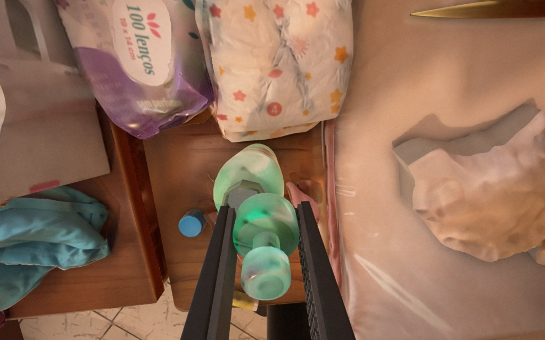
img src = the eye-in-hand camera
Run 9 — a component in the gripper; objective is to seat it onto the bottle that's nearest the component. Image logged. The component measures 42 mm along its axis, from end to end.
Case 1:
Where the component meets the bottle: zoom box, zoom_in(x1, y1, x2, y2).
zoom_in(170, 160, 350, 340)
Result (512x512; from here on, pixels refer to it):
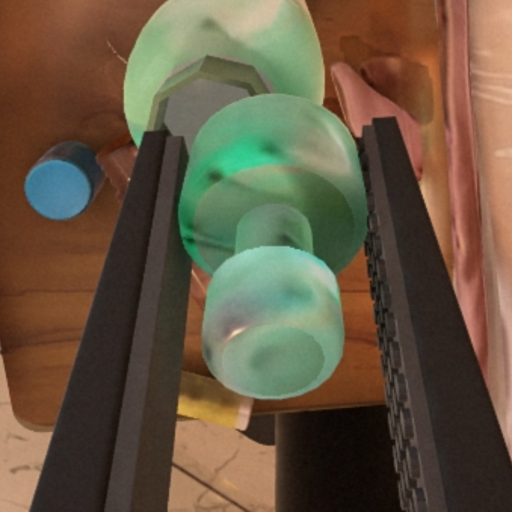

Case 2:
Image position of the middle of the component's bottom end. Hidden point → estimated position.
(274, 166)

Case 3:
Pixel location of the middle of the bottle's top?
(209, 136)

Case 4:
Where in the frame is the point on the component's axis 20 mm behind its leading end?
(273, 239)

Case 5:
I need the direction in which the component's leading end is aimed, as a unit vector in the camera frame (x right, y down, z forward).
[-0.02, -0.40, 0.92]

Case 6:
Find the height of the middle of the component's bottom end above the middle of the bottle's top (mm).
5.9

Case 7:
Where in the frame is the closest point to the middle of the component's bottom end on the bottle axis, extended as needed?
(206, 146)

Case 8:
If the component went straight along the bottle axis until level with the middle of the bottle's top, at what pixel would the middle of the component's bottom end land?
(274, 154)

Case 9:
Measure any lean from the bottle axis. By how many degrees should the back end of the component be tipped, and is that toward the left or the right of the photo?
2.7°, toward the left.

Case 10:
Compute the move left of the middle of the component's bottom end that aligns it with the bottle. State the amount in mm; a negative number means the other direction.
+13.9

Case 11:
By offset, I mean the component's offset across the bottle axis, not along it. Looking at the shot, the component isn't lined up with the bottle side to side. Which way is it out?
Right

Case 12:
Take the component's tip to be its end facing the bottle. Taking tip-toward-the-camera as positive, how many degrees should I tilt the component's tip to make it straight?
-12.5 degrees

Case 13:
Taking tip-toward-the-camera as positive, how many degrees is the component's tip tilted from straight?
12.5 degrees

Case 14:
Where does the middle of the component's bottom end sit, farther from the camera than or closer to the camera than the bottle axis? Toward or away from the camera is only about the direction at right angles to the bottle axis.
Farther

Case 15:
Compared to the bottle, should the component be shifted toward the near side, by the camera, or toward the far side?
Toward the near side, 1.7 mm.
